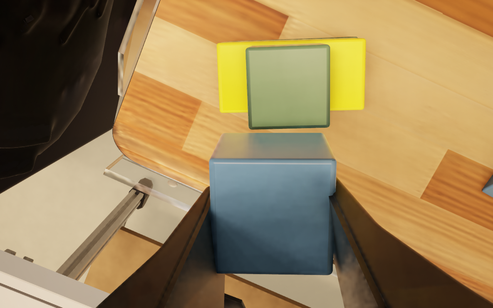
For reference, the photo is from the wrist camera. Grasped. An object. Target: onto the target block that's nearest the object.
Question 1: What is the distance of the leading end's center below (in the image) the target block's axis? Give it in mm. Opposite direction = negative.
23.0

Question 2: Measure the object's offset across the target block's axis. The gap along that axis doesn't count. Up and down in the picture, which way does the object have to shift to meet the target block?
Up

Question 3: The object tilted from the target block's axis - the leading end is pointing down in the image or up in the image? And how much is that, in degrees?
Up, 1 deg

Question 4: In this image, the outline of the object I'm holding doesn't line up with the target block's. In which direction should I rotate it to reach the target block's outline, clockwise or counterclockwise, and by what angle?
Counterclockwise, 2°.

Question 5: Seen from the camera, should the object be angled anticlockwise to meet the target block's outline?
Yes

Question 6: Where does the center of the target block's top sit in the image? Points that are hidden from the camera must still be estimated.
(288, 88)

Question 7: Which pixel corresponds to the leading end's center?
(272, 181)

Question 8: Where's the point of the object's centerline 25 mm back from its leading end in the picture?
(272, 213)

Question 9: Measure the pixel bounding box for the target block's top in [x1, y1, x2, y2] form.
[244, 44, 330, 130]

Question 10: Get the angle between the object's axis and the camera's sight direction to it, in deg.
18 deg

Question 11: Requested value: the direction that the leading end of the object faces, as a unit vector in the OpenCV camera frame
[0.05, -0.26, 0.96]

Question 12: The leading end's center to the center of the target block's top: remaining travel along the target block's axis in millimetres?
Unclear from nearly end-on: probably 31 to 49 mm. A side view would settle it.

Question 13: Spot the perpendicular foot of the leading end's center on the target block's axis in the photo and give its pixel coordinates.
(290, 102)

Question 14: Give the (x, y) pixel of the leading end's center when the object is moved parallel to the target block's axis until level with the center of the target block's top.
(273, 152)
